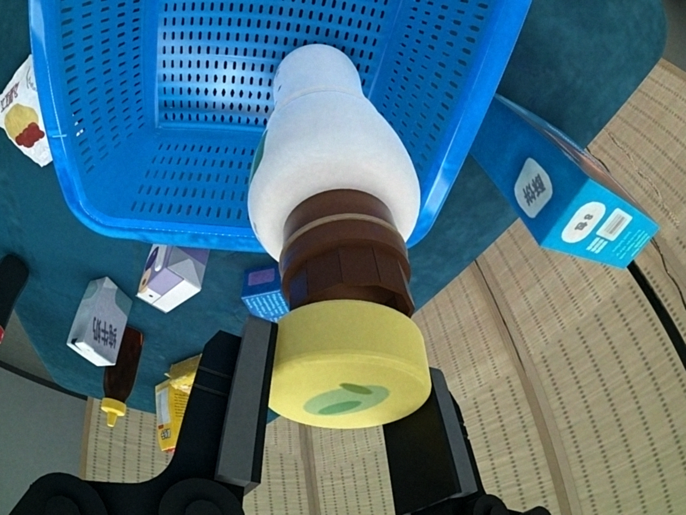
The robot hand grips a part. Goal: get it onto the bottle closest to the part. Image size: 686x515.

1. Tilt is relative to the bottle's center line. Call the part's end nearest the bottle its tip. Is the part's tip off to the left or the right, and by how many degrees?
The right, 6°

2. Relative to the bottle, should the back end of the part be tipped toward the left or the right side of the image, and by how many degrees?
Toward the right side, 6 degrees

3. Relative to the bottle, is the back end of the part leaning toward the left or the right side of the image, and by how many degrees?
Toward the left side, 6 degrees

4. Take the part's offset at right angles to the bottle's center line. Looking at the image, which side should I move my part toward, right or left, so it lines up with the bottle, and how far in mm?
Right, 3.2 mm

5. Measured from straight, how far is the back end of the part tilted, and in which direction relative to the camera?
7°, toward the camera

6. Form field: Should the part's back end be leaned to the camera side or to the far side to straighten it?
The back end should be leaned 7° to the far side.
